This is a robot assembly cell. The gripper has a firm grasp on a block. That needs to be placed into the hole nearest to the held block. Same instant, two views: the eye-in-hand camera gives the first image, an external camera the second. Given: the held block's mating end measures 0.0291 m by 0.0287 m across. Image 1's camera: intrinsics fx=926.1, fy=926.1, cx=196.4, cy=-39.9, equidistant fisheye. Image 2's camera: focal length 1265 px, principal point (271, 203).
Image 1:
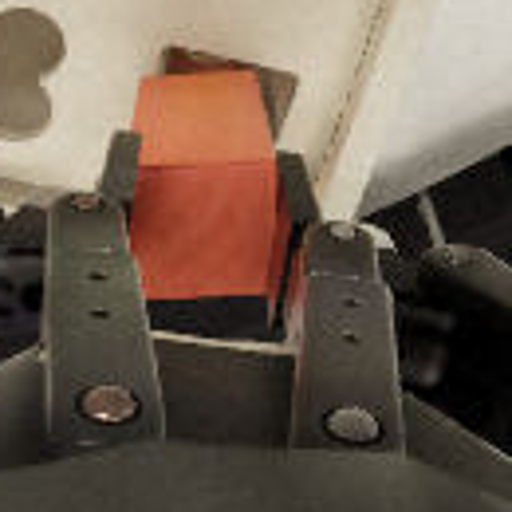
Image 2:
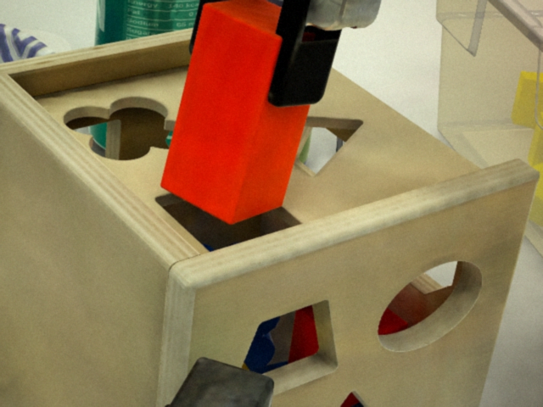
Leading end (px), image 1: (201, 127)
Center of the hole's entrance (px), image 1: (215, 119)
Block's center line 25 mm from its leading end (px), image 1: (202, 165)
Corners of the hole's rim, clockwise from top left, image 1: (164, 43), (300, 74), (261, 187), (133, 160)
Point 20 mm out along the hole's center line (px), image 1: (215, 162)
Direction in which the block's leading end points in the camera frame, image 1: [-0.01, -0.16, 0.99]
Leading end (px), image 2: (221, 197)
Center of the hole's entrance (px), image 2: (228, 212)
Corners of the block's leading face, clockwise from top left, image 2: (157, 187), (213, 170), (283, 207), (230, 226)
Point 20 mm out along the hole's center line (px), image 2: (235, 157)
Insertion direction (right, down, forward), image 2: [-0.11, 0.84, 0.53]
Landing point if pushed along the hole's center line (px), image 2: (220, 208)
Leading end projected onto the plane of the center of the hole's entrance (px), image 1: (201, 119)
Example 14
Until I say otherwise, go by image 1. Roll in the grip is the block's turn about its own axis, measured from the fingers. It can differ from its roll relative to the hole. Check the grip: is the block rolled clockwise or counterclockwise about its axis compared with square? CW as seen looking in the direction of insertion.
Counterclockwise
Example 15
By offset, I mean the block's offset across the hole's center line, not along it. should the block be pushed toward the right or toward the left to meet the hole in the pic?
toward the right
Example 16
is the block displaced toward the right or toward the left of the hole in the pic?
toward the left
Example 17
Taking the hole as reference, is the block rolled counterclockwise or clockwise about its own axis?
Counterclockwise
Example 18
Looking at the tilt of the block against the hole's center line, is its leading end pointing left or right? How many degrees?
Left, 1 degree
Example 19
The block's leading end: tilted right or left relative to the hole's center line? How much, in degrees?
Left, 1 degree
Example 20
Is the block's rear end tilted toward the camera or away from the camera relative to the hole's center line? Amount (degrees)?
Toward, 11 degrees
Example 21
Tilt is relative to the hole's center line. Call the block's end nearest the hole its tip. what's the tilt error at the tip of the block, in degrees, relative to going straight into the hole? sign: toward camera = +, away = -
-11°
